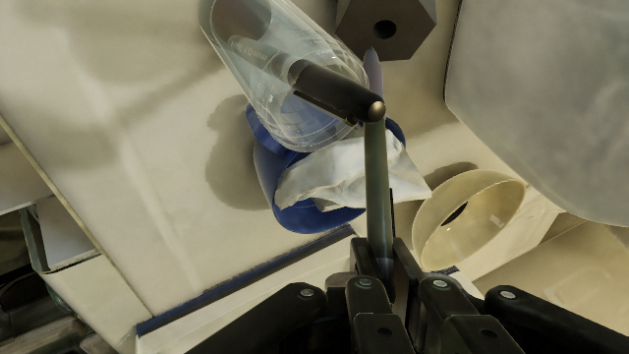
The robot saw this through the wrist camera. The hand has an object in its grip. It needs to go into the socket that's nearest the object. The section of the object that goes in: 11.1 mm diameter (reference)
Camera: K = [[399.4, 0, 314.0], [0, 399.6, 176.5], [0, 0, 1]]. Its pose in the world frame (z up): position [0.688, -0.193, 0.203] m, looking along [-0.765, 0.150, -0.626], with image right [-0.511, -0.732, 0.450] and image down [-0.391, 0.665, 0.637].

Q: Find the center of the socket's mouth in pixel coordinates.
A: (384, 29)

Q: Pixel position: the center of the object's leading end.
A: (370, 47)

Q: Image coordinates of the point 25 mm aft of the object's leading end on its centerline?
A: (372, 84)

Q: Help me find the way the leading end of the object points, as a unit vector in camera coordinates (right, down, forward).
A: [0.03, -0.88, 0.48]

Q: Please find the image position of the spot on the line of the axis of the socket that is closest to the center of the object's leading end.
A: (384, 49)

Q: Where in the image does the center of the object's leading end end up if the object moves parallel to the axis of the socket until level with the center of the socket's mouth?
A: (370, 28)

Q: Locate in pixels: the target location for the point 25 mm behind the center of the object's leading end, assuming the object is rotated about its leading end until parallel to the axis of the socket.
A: (369, 83)

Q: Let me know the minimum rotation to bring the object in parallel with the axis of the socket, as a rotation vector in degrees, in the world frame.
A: [-3, 2, -1]

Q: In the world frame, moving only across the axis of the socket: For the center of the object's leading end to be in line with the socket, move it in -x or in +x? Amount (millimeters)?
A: -x, 4.1 mm

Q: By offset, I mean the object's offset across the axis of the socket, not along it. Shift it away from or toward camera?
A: Away

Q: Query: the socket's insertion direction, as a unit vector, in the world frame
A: [-0.07, -0.57, -0.82]

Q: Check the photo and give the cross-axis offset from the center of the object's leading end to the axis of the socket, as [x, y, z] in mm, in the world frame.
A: [-4.1, -4.9, 3.8]

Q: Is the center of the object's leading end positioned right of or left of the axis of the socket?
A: left

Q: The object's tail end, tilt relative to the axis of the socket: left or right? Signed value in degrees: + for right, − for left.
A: 3.5

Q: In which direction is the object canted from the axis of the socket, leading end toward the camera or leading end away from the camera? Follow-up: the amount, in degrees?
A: toward, 0.6°

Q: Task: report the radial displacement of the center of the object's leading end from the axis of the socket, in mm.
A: 7.5 mm
